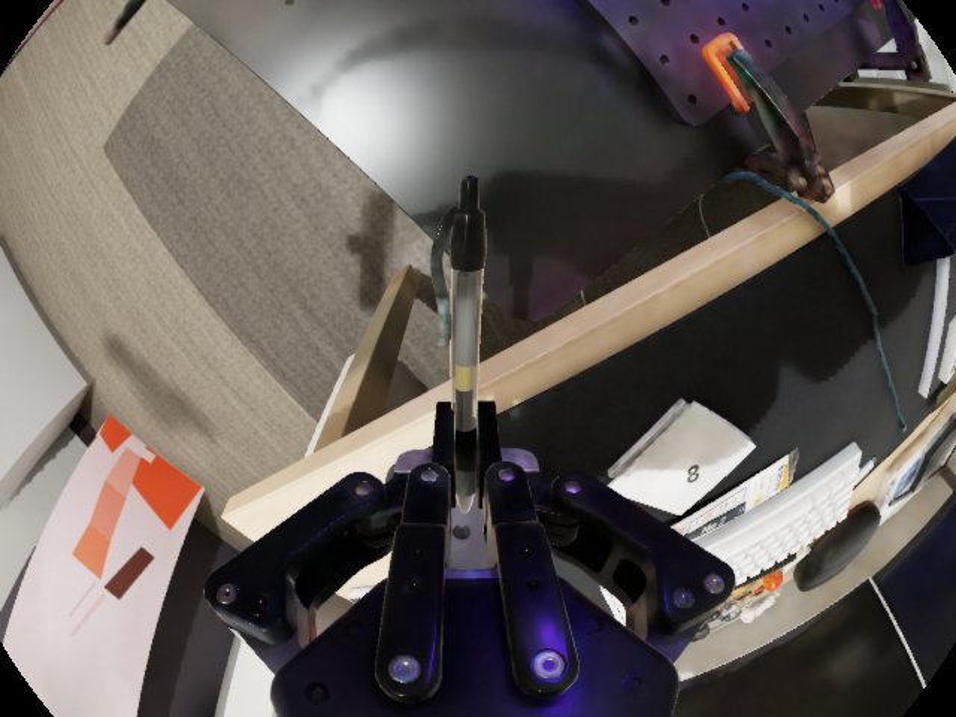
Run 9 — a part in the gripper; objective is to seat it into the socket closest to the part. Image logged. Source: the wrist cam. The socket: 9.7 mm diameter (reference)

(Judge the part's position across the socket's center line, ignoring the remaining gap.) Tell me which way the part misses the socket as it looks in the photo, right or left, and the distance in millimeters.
Right, 2.0 millimeters
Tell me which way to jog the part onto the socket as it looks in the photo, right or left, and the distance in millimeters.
Left, 2.0 millimeters
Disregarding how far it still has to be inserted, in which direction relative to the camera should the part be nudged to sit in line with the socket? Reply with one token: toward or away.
away
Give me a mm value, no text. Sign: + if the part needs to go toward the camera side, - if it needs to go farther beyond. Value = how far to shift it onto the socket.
-2.1
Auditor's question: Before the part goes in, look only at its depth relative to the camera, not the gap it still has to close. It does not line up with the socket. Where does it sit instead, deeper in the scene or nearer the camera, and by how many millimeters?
Nearer the camera, 2.1 mm
